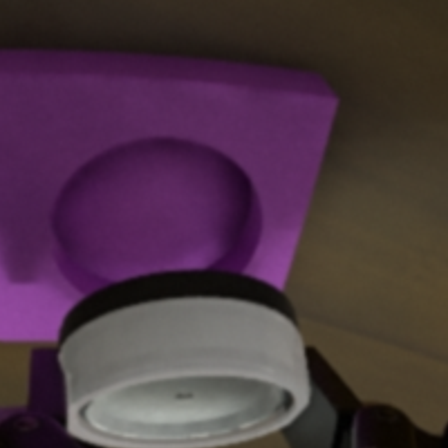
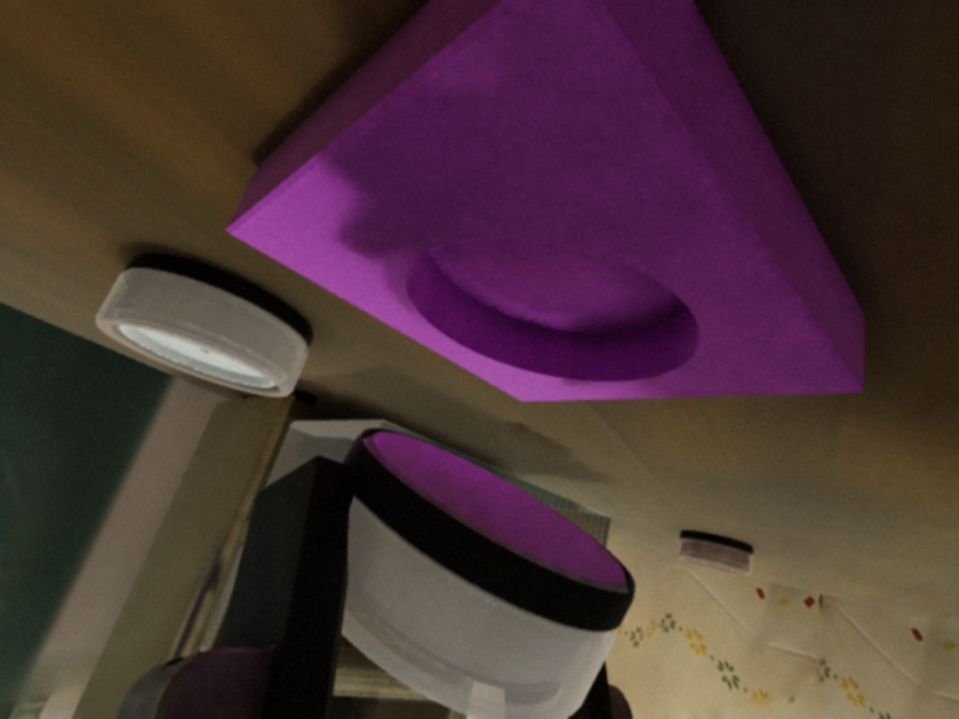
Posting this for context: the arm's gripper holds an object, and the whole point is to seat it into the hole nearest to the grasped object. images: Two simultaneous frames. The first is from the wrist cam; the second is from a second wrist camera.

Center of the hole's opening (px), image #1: [156, 232]
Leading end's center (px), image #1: [177, 328]
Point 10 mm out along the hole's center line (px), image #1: [161, 254]
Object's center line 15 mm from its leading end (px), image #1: [183, 385]
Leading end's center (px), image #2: [497, 498]
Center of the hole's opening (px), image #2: [544, 324]
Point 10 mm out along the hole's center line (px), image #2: [533, 367]
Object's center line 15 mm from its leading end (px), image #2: [460, 568]
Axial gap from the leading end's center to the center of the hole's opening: 36.9 mm
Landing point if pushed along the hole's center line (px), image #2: [539, 328]
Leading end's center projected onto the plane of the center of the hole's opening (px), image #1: [160, 239]
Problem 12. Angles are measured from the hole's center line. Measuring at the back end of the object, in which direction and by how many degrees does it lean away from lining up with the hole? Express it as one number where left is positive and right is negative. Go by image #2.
+13.8°
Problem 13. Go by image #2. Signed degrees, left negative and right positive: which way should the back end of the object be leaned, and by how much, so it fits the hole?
+13.8°
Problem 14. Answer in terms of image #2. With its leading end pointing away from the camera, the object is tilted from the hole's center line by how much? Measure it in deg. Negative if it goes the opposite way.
-16.1
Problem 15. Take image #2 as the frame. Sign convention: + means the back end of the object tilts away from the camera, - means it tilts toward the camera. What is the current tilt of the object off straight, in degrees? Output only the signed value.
+16.1
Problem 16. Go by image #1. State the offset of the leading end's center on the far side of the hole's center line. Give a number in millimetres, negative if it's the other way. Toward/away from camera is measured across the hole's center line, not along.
+2.7
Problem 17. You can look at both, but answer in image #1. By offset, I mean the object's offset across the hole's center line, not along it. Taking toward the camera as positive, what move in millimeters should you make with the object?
2.7 mm
